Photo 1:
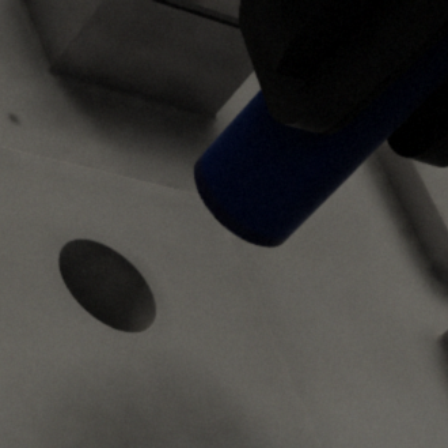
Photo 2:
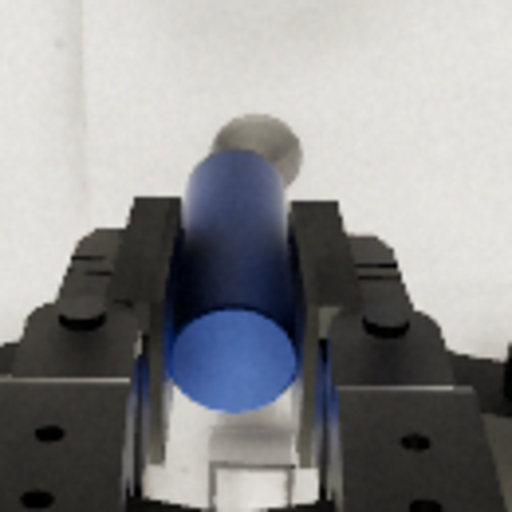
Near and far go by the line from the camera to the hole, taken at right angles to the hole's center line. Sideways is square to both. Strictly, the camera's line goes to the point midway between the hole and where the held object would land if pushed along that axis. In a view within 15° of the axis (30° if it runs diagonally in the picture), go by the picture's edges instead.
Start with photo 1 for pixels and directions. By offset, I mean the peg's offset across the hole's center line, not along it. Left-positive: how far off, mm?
-6 mm
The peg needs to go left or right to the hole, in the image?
Left
